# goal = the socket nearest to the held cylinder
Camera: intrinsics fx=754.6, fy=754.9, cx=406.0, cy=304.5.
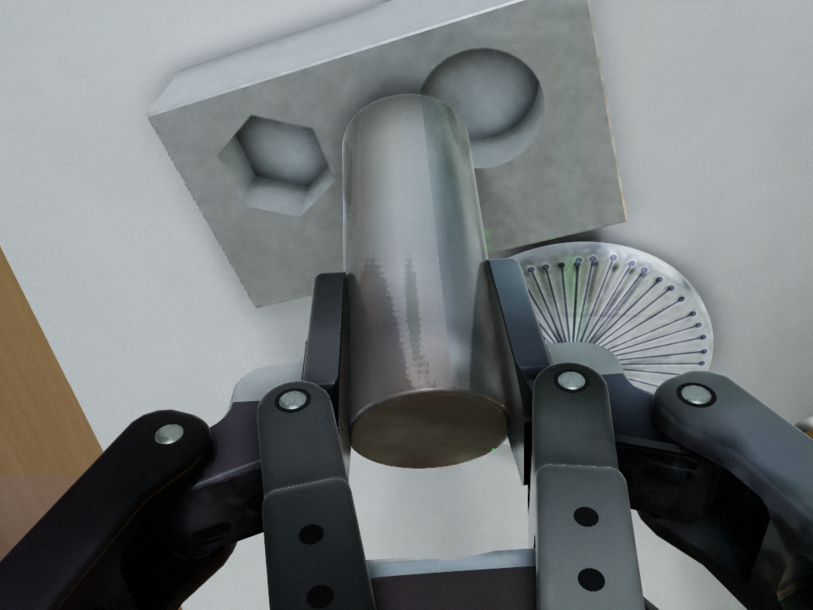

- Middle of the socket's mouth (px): (480, 111)
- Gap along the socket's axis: 11.6 mm
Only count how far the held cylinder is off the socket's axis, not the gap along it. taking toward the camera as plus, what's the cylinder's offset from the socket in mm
-4.2 mm
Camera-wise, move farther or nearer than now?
Nearer
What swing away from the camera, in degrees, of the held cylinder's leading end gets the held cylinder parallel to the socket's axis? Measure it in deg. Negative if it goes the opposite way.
15
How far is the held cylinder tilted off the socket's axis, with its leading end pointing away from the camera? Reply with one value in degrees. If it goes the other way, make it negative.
-15
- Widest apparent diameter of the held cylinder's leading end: 126 px
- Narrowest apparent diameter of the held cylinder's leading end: 97 px
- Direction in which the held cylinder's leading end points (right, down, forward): [-0.06, -0.80, 0.59]
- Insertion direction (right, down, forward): [0.05, -0.62, 0.78]
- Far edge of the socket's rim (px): (476, 168)
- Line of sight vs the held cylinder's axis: 42 degrees
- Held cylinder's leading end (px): (405, 144)
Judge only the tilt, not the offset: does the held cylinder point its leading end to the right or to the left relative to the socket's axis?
Left
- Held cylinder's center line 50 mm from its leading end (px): (419, 301)
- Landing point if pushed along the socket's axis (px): (408, 124)
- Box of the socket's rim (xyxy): [416, 48, 544, 168]
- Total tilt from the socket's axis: 16 degrees
